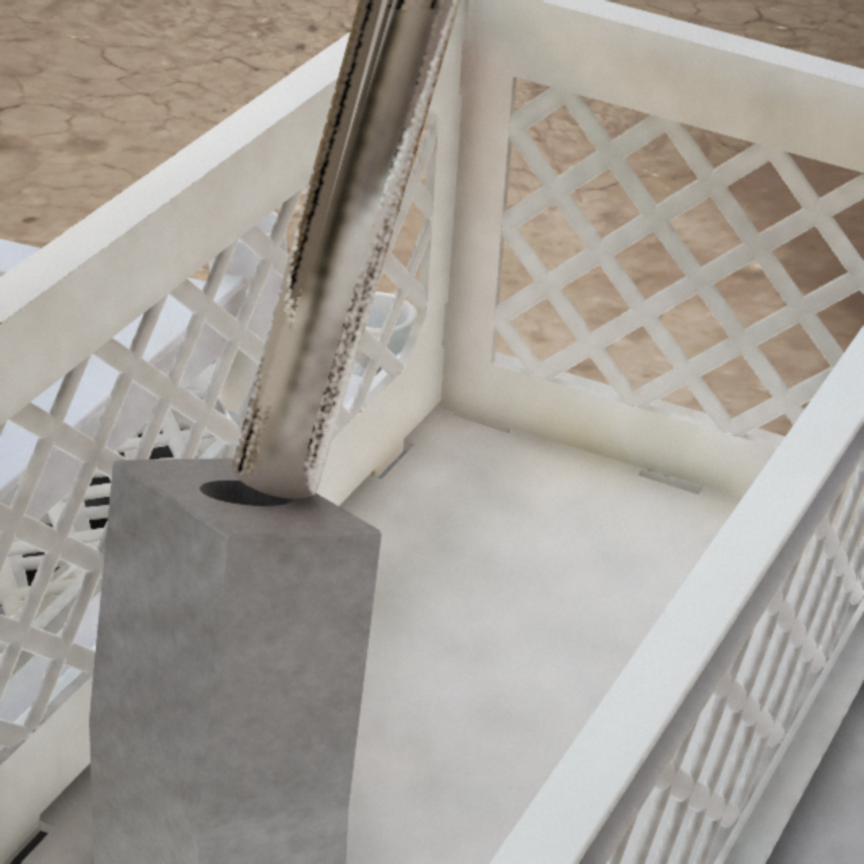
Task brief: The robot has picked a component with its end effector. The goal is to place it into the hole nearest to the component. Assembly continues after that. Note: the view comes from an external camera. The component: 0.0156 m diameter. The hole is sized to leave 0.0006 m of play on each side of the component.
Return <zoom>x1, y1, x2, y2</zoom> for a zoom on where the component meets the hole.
<zoom>80, 160, 530, 610</zoom>
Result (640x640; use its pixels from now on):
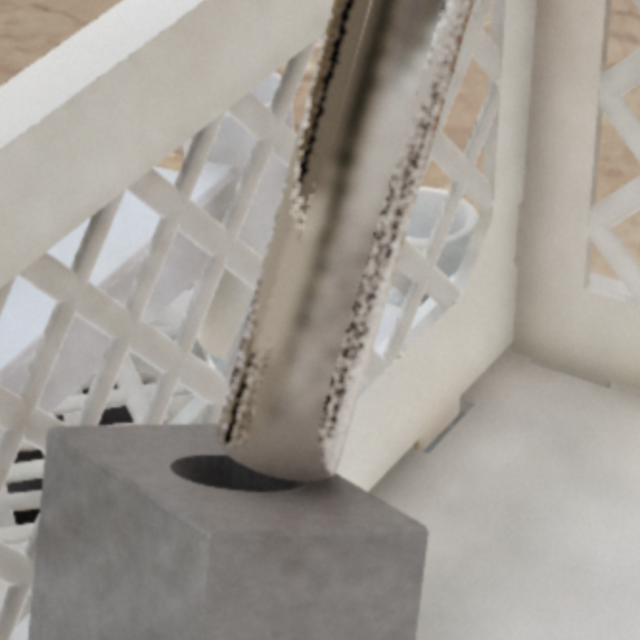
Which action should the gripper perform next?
Swing the component's rear end 9° left and 11° farther from the camera, pivoting on its leading end. Shift the component 4.4 mm left and 1.7 mm closer to the camera. Then push it straight in.
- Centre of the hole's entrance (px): (238, 473)
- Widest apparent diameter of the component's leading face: 127 px
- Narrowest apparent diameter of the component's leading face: 53 px
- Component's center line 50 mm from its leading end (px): (383, 74)
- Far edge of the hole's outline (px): (240, 456)
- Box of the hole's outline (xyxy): [170, 454, 306, 491]
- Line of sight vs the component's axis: 65°
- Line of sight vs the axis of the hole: 76°
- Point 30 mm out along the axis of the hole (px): (264, 231)
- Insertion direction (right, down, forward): [-0.12, 0.97, 0.22]
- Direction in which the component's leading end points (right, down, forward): [-0.27, 0.88, 0.38]
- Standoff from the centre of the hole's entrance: 2.9 mm
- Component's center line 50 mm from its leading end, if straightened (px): (321, 44)
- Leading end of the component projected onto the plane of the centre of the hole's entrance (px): (274, 473)
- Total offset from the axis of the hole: 4.7 mm
